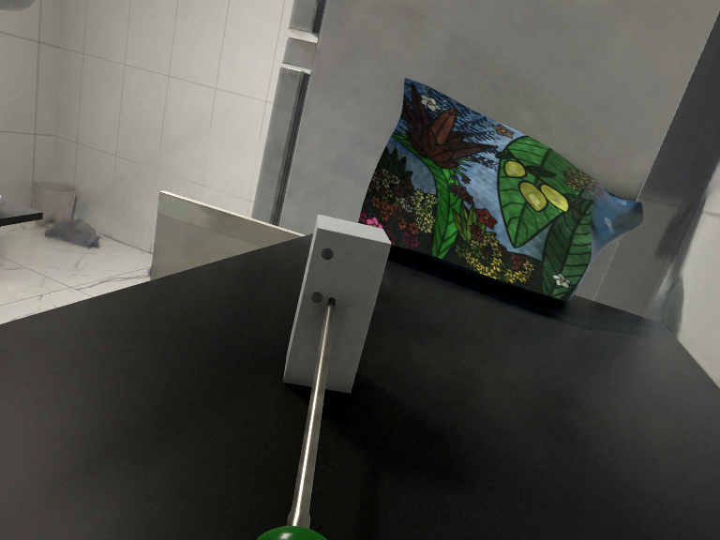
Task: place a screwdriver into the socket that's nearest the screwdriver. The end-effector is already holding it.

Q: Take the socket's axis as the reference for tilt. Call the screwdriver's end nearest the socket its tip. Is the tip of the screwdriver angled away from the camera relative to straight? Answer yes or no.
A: no
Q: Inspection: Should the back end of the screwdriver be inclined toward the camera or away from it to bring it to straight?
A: The back end should be inclined 6° toward the camera.
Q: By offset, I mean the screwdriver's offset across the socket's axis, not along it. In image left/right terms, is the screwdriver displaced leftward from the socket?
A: No
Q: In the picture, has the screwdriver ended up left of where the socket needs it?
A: No
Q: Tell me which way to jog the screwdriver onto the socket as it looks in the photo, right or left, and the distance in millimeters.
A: Left, 8.6 millimeters
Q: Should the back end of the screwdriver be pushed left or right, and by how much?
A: Right, 6°
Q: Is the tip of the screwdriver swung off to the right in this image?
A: Yes.
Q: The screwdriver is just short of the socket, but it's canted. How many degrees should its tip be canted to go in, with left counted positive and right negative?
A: +6°
